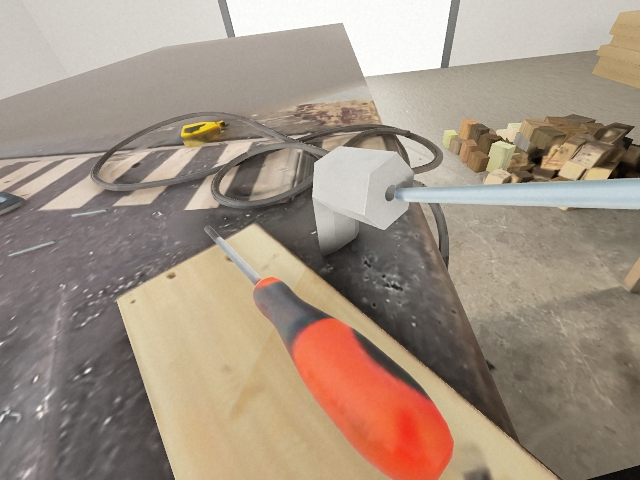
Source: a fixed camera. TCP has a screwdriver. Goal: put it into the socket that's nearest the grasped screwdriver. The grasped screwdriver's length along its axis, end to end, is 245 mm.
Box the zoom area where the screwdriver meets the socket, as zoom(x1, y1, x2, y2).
zoom(350, 140, 450, 240)
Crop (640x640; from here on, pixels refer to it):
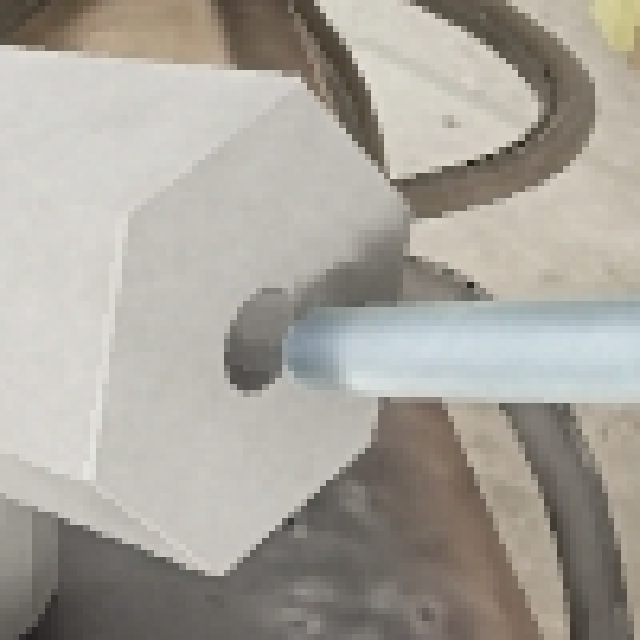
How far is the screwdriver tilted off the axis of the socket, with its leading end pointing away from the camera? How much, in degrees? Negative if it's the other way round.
14
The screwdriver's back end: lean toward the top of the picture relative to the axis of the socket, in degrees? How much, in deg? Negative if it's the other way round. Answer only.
10
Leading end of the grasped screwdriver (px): (309, 352)
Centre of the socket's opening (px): (261, 340)
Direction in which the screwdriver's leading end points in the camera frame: [-0.42, -0.13, 0.90]
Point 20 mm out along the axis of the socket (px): (477, 393)
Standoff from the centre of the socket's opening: 3.3 mm
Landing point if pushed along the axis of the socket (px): (276, 344)
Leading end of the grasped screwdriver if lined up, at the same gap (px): (294, 348)
